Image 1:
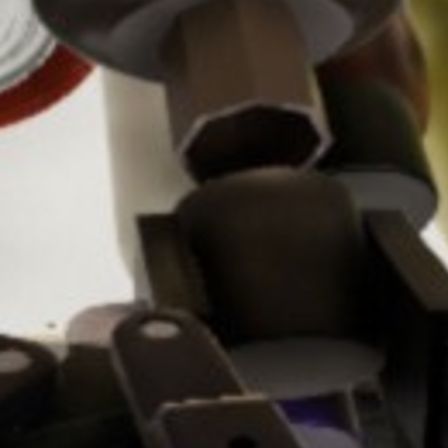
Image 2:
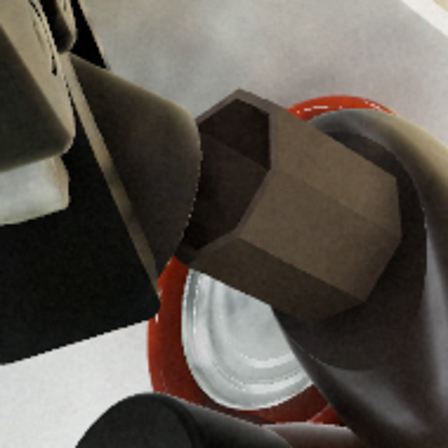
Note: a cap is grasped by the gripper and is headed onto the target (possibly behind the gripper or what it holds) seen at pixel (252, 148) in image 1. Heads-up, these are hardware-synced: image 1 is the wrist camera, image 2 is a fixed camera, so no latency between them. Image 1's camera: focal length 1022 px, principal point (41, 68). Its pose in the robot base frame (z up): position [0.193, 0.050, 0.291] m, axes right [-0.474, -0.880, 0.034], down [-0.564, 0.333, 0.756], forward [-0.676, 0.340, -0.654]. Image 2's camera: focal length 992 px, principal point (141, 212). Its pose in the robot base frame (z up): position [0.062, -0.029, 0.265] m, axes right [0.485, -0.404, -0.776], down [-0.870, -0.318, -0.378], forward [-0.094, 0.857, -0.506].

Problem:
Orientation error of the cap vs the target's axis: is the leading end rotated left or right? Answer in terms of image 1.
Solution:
Right

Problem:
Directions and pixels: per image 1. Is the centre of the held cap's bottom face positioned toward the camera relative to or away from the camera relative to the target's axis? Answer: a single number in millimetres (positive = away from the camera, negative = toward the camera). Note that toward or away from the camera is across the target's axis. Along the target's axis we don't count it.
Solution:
10

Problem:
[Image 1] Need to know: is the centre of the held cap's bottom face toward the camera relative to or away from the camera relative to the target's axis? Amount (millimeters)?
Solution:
Away, 10 mm

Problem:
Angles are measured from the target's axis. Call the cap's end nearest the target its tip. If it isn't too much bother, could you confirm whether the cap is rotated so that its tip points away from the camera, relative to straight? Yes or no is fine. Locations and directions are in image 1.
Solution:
No

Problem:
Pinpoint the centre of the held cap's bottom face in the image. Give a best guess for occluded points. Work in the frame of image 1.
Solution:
(262, 212)

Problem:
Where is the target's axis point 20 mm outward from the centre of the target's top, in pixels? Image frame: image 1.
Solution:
(275, 257)

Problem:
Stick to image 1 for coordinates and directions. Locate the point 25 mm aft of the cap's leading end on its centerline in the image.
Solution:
(283, 362)

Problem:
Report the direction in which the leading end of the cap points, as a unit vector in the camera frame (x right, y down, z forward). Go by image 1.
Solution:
[-0.01, -0.82, 0.58]

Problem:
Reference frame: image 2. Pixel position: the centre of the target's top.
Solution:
(212, 174)

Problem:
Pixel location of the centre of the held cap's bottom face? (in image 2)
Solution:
(134, 211)

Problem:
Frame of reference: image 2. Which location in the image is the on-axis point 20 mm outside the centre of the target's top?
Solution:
(90, 108)

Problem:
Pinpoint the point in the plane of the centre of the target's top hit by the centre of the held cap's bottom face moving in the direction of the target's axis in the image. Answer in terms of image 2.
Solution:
(169, 228)

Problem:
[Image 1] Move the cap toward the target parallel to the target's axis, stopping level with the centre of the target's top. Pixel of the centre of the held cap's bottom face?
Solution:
(255, 181)

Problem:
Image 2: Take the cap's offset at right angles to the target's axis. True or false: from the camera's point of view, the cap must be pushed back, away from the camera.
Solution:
False
